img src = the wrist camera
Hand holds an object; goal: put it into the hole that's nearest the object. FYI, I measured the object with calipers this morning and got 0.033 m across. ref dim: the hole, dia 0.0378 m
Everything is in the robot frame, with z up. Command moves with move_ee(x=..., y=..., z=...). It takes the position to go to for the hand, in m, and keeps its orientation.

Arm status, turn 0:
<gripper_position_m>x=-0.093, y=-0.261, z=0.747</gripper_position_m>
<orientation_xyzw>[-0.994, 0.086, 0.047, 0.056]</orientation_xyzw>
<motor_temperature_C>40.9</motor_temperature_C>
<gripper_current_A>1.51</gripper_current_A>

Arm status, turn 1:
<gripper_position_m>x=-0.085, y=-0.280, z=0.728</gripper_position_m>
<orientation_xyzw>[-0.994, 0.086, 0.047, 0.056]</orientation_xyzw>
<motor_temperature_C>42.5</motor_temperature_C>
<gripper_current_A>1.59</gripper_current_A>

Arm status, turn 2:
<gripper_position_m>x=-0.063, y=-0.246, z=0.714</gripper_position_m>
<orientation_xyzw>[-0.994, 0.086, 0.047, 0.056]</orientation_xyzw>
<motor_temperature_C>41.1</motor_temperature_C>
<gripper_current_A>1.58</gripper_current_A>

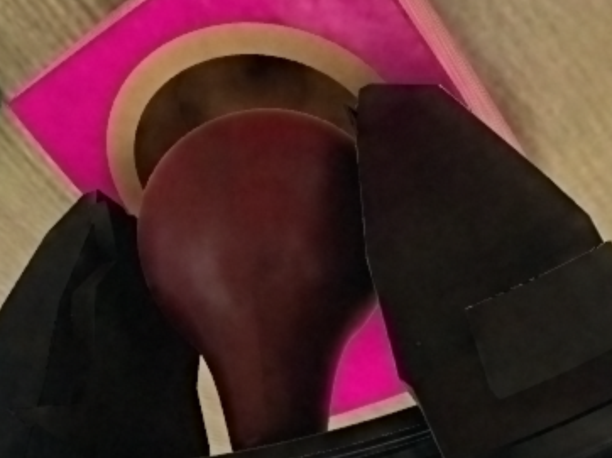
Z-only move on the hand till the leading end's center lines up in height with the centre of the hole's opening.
move_ee(x=-0.063, y=-0.246, z=0.710)

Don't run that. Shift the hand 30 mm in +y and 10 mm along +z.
move_ee(x=-0.063, y=-0.216, z=0.724)

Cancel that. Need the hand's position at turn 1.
x=-0.085, y=-0.280, z=0.728

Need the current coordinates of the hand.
x=-0.063, y=-0.246, z=0.714
